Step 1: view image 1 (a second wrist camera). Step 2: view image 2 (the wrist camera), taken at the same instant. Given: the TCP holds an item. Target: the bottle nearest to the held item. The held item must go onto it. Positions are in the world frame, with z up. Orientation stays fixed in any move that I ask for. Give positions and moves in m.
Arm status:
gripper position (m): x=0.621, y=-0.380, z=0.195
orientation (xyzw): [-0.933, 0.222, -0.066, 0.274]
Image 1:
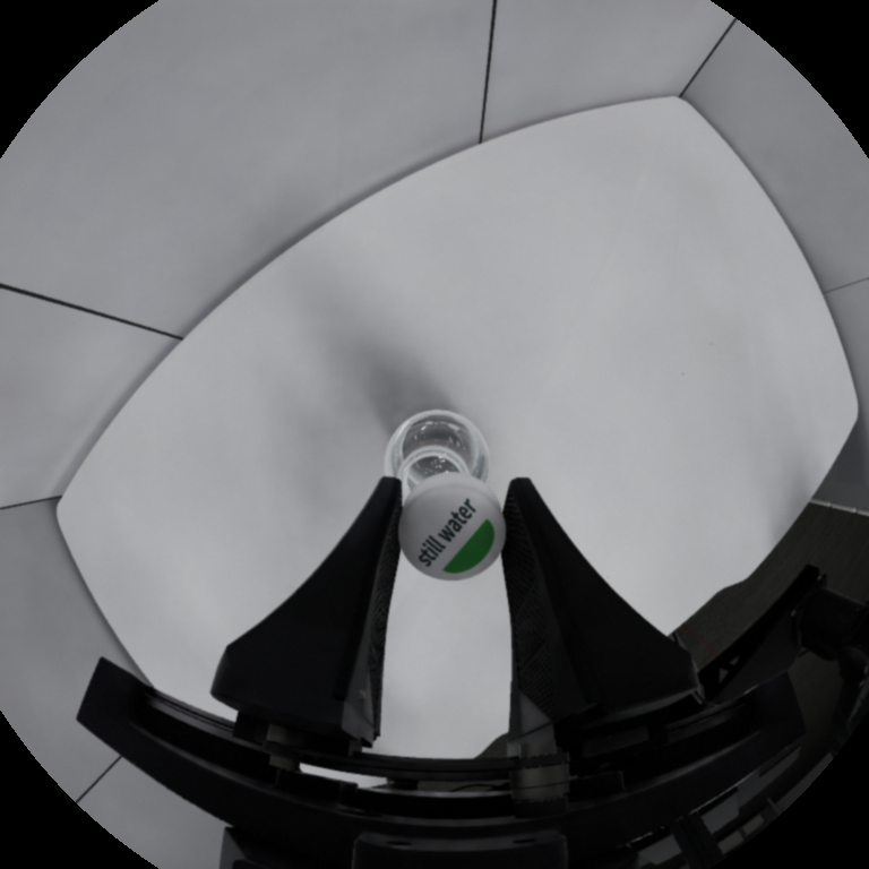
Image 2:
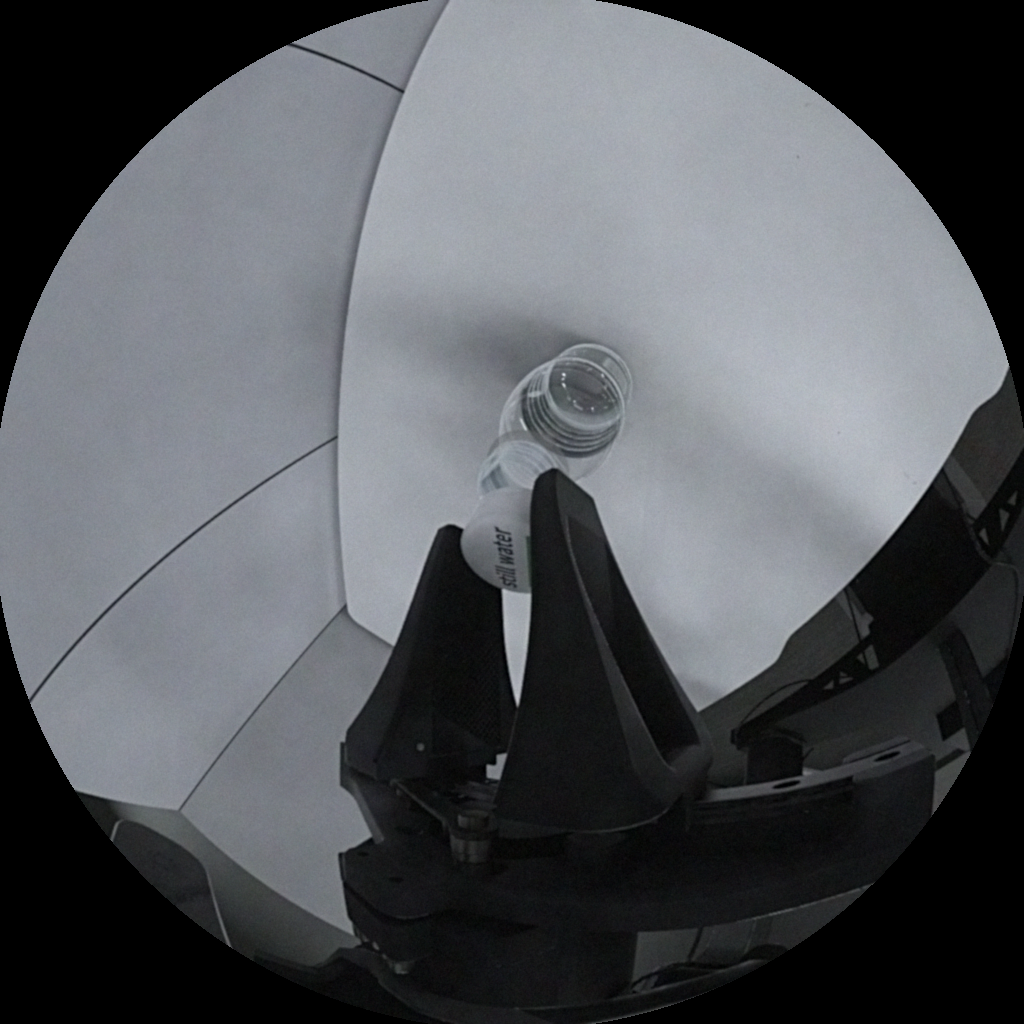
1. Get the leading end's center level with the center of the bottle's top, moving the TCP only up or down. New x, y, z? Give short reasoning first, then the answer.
Now at x=0.621, y=-0.380, z=0.195
Move by x=0.000, y=0.000, z=-0.014
x: 0.621 + 0.000 = 0.621
y: -0.380 + 0.000 = -0.380
z: 0.195 - 0.014 = 0.181
Answer: x=0.621, y=-0.380, z=0.181
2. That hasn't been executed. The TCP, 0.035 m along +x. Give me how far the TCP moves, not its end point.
x=0.035, y=0.000, z=0.000
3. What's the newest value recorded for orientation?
[-0.933, 0.222, -0.066, 0.274]
